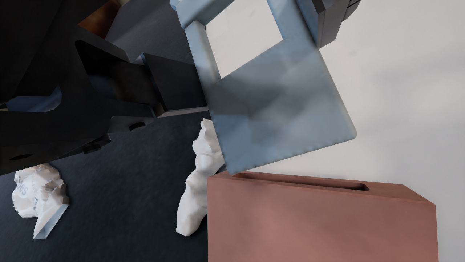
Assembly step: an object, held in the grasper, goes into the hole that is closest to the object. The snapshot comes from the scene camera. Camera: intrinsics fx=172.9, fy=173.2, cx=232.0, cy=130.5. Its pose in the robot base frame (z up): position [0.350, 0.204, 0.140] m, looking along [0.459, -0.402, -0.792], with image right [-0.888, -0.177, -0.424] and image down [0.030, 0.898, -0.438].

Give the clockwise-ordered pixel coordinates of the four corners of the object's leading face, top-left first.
[227, 176], [236, 172], [357, 137], [360, 137]

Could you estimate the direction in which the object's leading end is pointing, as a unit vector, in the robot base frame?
[-0.32, 0.86, -0.39]

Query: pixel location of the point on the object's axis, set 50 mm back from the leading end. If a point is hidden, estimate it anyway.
[243, 48]

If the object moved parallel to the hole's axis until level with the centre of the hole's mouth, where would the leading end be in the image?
[284, 185]

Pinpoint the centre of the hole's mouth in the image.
[290, 179]

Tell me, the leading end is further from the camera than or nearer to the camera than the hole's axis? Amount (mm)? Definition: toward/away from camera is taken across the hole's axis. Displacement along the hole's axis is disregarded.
Nearer, 8.9 mm

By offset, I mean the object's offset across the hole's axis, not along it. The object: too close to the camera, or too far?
Too close

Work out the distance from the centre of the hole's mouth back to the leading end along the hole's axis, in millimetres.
9.9 mm

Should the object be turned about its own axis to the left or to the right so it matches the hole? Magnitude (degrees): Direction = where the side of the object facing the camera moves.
Right, 2.7°

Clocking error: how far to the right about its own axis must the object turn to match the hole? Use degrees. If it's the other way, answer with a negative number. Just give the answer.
2.7

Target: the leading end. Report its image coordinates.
[284, 159]

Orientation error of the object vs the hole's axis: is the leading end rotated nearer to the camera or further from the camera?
Nearer

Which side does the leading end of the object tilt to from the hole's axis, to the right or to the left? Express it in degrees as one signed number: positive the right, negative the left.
18.6

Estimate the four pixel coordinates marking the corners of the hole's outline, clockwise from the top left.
[230, 176], [240, 172], [364, 183], [371, 191]

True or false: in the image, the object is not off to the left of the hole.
False

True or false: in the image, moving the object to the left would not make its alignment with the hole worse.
False

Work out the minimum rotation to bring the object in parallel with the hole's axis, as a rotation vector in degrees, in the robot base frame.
[0, -8, -17]

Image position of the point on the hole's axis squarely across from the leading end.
[290, 156]

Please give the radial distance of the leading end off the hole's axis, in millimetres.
9.2 mm
